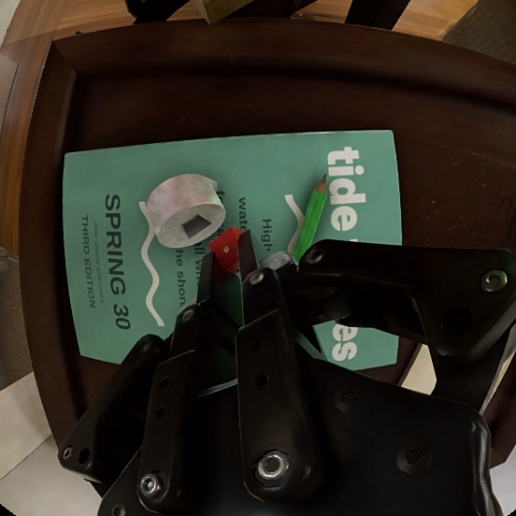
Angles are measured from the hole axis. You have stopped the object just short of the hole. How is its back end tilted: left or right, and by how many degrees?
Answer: Left, 3°
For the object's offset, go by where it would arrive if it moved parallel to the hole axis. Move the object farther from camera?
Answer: Yes
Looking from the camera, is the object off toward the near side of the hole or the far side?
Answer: Near side
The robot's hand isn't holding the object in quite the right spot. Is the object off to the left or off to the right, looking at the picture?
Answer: It's off to the right.
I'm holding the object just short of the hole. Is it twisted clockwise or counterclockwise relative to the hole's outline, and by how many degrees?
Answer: Counterclockwise, 10 degrees.
